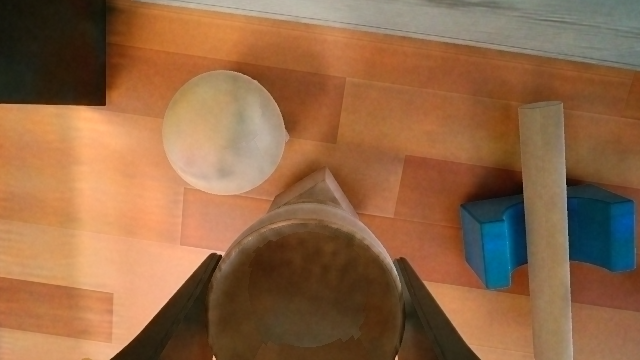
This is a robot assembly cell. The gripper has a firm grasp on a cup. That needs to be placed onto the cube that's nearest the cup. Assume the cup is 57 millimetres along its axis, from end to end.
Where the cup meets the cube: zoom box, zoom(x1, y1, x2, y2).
zoom(130, 80, 410, 360)
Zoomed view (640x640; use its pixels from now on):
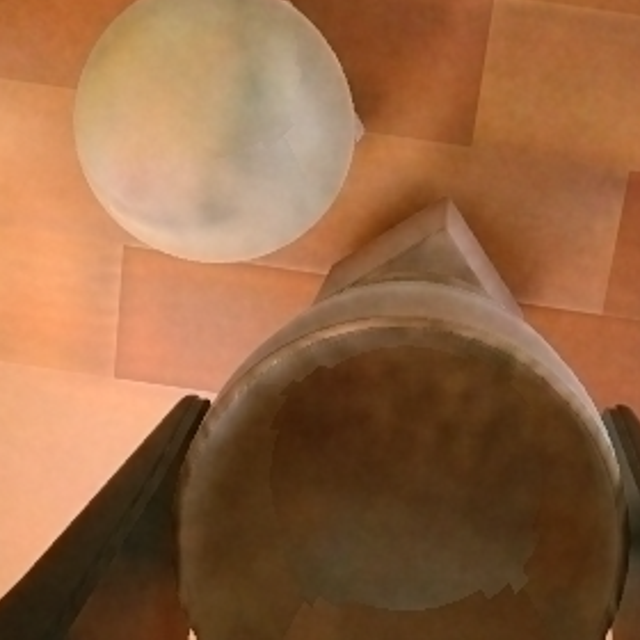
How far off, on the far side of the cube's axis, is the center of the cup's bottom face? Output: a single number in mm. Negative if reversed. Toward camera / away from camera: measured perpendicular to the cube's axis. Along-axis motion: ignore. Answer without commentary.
+5.3
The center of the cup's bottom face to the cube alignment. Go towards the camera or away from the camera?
Towards
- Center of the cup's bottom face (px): x=414, y=395
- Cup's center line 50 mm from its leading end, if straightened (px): x=390, y=575
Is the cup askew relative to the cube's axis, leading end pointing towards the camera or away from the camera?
Away
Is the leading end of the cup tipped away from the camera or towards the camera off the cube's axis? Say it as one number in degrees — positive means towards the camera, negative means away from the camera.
-8
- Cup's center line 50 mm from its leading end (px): x=402, y=516
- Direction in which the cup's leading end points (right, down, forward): [0.00, -0.09, 1.00]
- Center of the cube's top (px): x=420, y=338
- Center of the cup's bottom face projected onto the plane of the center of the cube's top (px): x=417, y=367
